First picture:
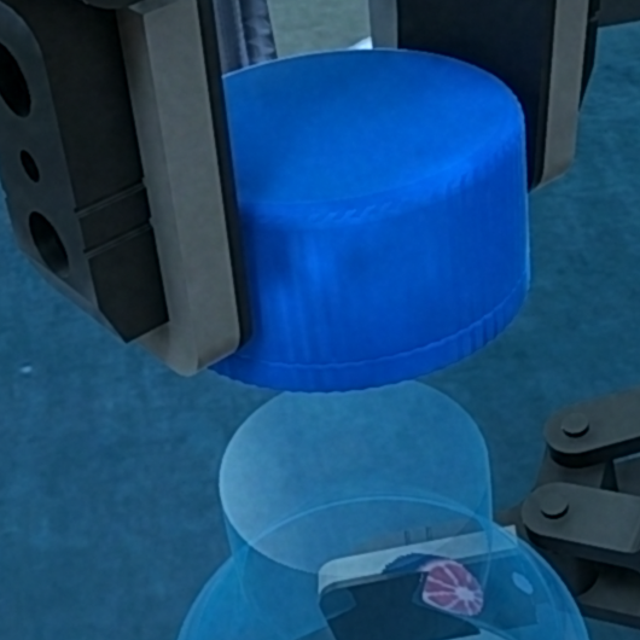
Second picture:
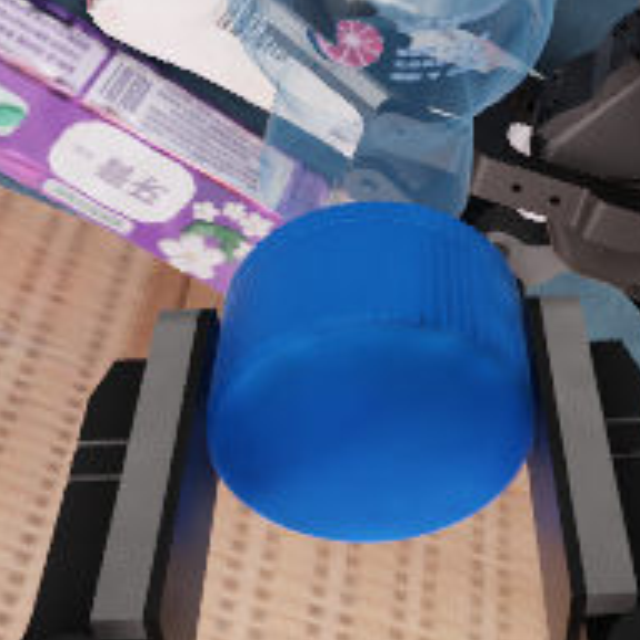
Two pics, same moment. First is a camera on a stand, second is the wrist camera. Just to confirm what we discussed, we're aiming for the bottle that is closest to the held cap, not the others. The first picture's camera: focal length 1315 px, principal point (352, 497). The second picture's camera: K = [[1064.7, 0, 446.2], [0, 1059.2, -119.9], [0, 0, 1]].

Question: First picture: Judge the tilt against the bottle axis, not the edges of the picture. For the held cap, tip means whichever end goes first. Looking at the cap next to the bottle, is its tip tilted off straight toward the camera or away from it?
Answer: Its tip is tilted off toward the camera.
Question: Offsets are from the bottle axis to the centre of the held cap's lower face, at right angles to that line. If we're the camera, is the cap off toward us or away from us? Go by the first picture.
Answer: away from us
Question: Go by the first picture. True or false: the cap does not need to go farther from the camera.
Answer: True
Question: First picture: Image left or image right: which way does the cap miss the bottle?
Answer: Image right
